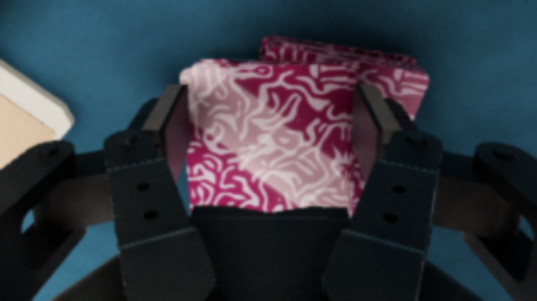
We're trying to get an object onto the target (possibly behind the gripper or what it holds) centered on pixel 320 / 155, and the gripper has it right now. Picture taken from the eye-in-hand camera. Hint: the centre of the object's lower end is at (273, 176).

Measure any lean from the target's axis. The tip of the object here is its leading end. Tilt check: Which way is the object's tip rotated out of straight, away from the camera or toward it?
The tip is rotated 15° away from the camera.
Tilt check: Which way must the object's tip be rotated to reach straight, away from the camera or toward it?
The tip must be rotated 15° toward the camera.
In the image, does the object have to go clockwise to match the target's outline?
Yes.
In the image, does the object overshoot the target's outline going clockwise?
No.
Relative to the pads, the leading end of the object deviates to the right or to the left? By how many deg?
Hard to tell from this view: somewhere between 27 degrees left and 10 degrees right. A closer look or another angle would help.
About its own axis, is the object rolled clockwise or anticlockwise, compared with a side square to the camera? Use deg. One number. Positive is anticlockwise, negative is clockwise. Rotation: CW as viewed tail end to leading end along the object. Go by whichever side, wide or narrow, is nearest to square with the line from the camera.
-2
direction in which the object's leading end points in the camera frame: [0.05, -0.22, 0.97]
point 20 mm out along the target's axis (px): (322, 193)
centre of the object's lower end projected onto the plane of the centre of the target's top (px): (275, 152)
